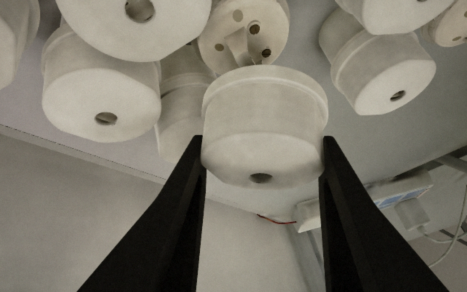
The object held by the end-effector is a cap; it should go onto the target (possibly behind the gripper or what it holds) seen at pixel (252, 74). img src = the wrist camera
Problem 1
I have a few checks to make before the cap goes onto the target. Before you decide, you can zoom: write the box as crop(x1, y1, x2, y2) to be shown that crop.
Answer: crop(180, 0, 400, 220)
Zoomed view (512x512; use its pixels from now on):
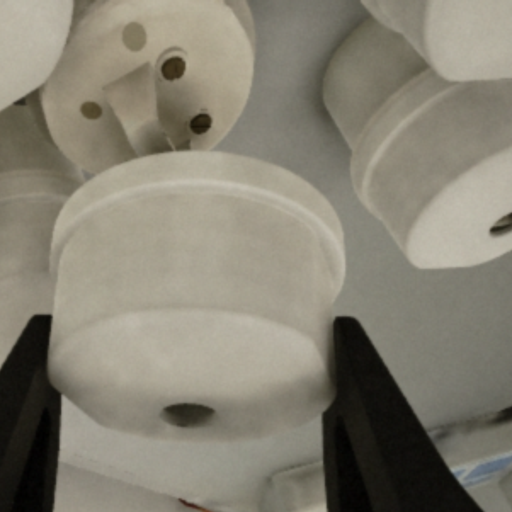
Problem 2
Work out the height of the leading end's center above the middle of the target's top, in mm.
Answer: 16 mm
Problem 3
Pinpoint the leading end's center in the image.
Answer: (194, 255)
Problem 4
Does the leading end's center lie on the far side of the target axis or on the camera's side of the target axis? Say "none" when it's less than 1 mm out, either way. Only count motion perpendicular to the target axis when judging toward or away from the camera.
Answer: Far side
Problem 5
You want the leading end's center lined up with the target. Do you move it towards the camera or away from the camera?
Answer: Towards
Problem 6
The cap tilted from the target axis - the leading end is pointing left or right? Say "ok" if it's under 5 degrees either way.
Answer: Right
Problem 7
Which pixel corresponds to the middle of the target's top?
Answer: (169, 174)
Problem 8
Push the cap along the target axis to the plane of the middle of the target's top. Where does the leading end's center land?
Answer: (169, 190)
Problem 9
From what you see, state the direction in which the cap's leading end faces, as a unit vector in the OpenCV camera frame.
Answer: [0.08, -0.86, 0.50]
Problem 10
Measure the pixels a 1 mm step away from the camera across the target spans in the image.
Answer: 3.8
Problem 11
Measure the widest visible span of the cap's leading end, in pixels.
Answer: 289 px
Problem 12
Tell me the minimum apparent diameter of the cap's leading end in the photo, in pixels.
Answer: 179 px
